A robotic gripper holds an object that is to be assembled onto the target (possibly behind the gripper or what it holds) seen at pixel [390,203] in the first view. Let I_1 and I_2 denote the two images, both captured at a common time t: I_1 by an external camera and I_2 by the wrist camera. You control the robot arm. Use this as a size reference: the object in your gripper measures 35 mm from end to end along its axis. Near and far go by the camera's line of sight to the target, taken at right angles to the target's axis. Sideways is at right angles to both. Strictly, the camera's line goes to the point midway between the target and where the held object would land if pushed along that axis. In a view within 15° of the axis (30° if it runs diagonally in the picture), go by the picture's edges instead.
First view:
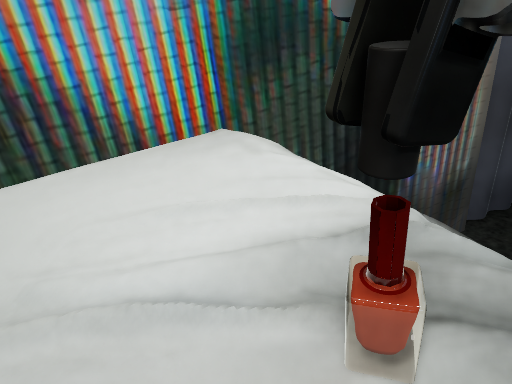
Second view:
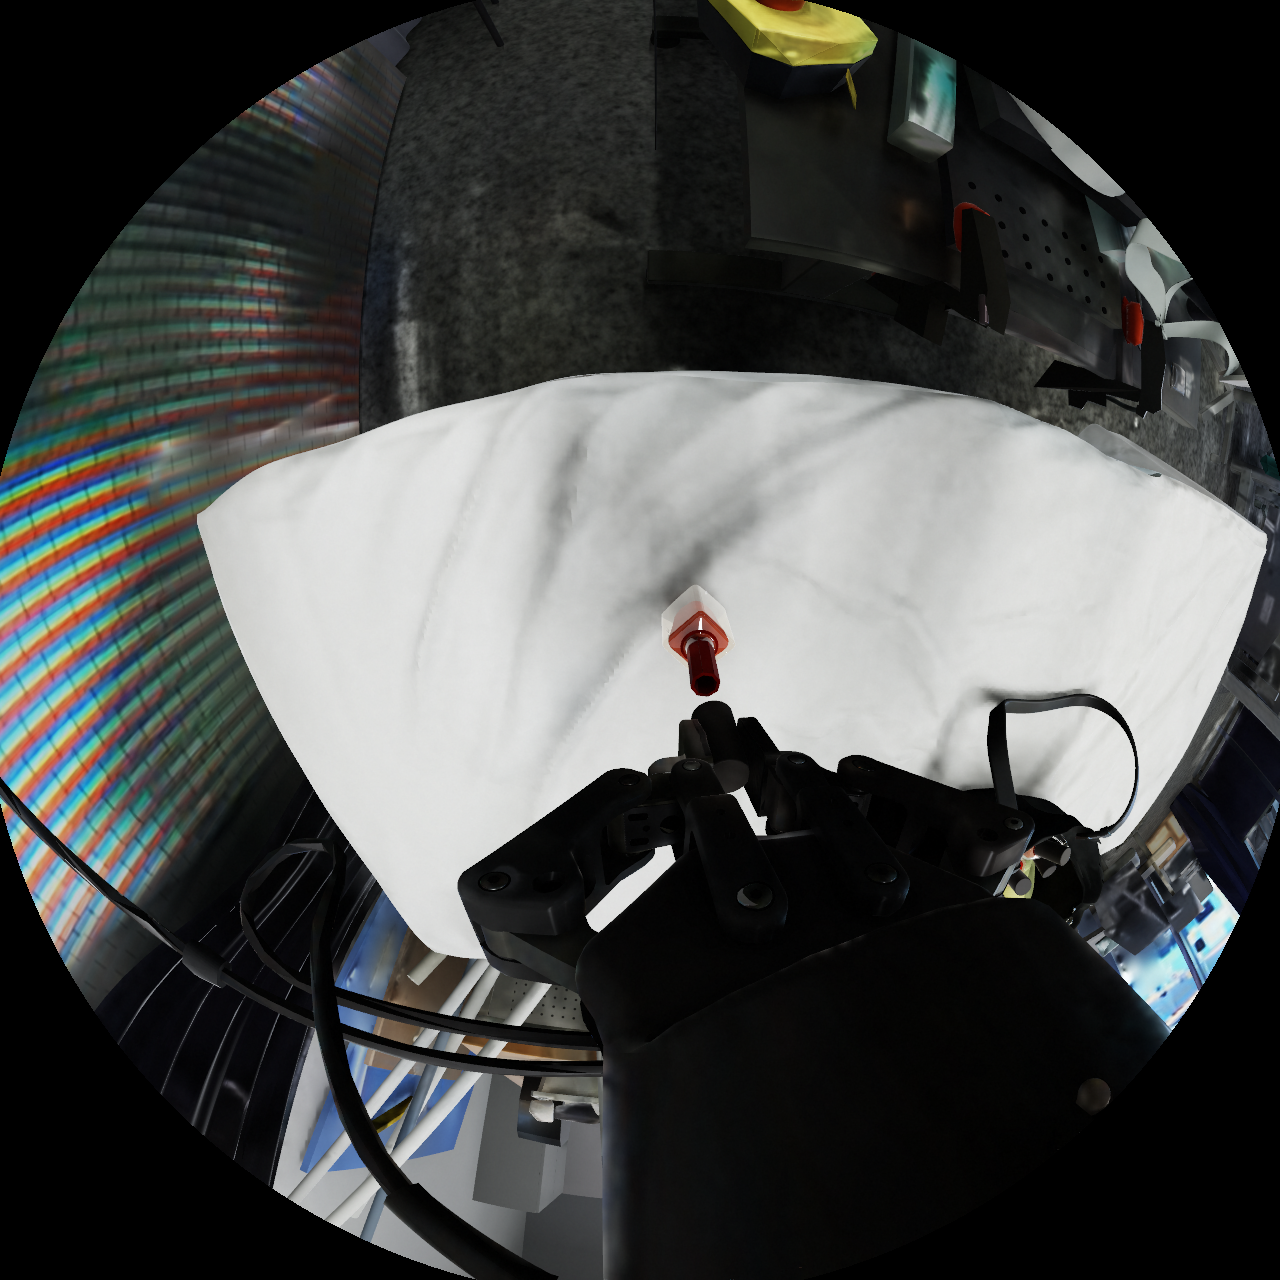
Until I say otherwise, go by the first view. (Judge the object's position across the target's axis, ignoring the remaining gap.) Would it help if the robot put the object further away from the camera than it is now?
Yes
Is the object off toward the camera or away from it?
toward
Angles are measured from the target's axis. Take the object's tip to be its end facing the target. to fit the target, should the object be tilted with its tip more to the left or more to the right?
right
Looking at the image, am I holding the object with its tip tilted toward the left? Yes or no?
Yes
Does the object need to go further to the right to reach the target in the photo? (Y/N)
Y
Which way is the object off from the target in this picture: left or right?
left
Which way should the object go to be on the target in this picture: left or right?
right
